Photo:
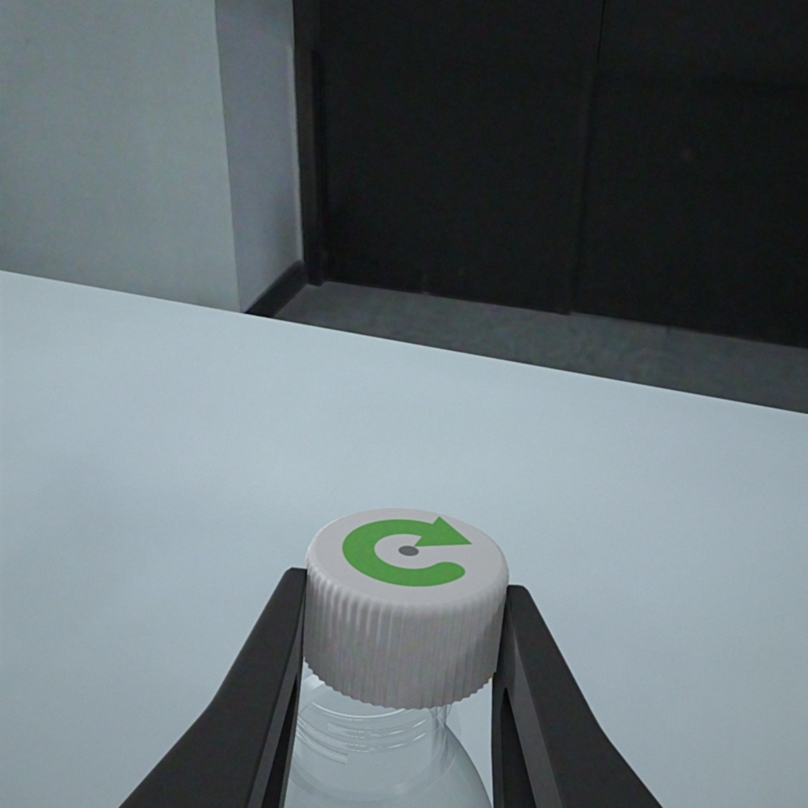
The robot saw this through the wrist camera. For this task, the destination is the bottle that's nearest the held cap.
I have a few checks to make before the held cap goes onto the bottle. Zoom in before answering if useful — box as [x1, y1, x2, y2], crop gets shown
[180, 378, 610, 808]
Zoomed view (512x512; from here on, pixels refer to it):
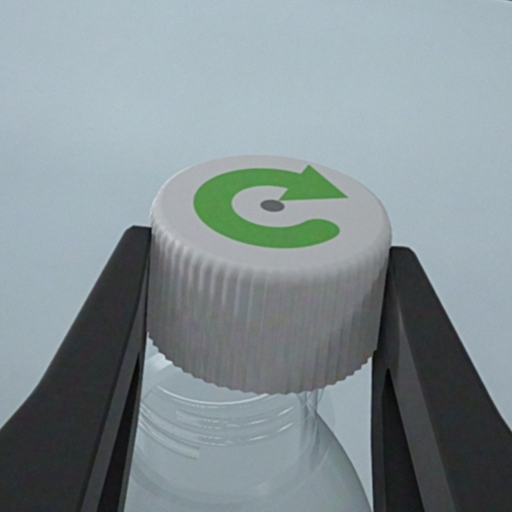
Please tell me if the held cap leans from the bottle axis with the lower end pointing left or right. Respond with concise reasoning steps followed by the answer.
Lower end at [261, 317]
10 mm back along its center line: [268, 252]
If it were straight, that would be at [262, 260]
The difference has a component of 5.7 px right
At about 7.72 px/mm, that's 5.7 / 7.72 = 0.7 mm
Its tail end leans asin(0.7 / 10) = 4° that way, so its lower end points left
Answer: Left
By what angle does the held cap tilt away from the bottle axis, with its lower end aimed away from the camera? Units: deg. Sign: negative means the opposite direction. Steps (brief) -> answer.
If it were straight, the held cap would be seen about 46° from end-on
It's seen about 55° from end-on
Its tail end leans 55 - 46 = 9° away from the camera, so its lower end points towards the camera
Answer: -9
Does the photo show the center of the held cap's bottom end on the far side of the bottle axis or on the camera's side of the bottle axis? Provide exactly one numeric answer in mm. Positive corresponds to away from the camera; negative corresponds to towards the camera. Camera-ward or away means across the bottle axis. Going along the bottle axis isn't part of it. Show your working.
Lower end at [261, 317], bottle at [220, 331]
Gap along the axis ≈ 4.9 mm
Pushed straight on, it lands at [261, 344]
Its miss has a component of 13.4 px towards the camera
Scale that way ≈ 5.38 px/mm
Offset = 13.4 / 5.38 = 2.5 mm
Answer: -2.5
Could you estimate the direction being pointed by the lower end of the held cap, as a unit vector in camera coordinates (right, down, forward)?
[-0.08, 0.93, 0.35]
